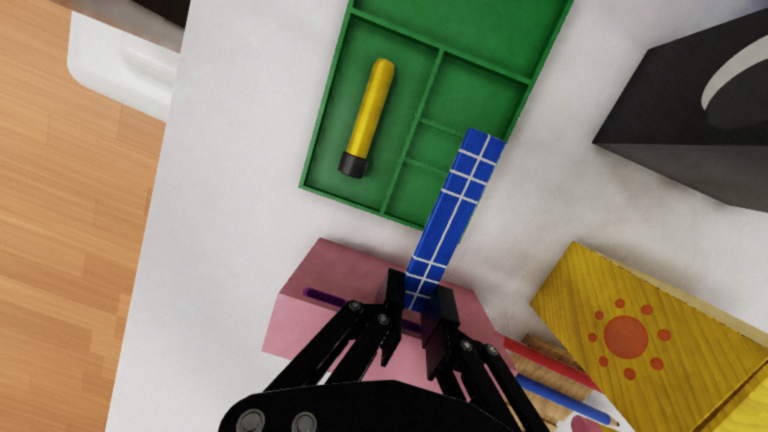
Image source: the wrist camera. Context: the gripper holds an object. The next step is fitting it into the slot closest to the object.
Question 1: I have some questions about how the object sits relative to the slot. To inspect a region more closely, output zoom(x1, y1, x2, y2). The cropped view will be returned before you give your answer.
zoom(310, 200, 510, 400)
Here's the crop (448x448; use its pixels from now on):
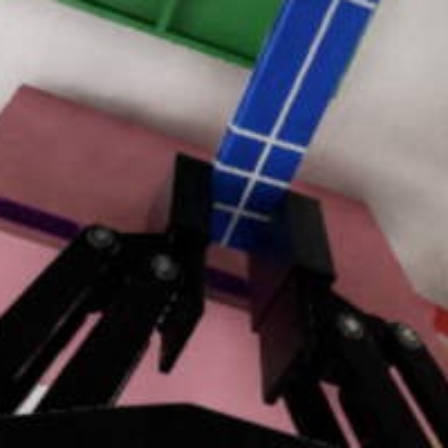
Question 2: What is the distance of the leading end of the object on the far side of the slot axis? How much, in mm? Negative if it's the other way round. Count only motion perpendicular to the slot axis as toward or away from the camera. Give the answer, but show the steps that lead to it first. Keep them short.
Leading end at [219, 243], slot at [208, 276]
Gap along the axis ≈ 10.9 mm
Pushed straight in, it lands at [199, 286]
Its miss has a component of 12.6 px closer to the camera
Scale that way ≈ 2.86 px/mm
Offset = 12.6 / 2.86 = 4.4 mm
So: -4.4
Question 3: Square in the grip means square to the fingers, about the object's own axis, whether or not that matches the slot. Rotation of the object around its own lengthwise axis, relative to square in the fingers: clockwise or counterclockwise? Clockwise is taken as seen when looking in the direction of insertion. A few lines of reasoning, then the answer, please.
Across its leading end, its midline runs from [182, 233] to [255, 252]
Square in the fingers, that would run from [182, 230] to [256, 255]
So it's rolled about 8° counterclockwise
So: counterclockwise
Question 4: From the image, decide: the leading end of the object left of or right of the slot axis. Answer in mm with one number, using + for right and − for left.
-0.8
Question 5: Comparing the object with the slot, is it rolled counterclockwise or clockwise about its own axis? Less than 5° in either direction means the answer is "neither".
counterclockwise
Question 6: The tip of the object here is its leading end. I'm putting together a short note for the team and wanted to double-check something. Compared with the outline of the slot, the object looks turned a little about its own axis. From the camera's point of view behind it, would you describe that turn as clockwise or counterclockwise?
Counterclockwise
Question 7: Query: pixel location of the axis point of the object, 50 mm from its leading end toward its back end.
[323, 16]
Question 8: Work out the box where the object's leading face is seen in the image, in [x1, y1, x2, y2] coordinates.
[181, 228, 257, 258]
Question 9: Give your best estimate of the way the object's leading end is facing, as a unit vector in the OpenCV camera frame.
[-0.35, 0.90, 0.25]
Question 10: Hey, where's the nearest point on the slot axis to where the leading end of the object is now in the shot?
[227, 234]
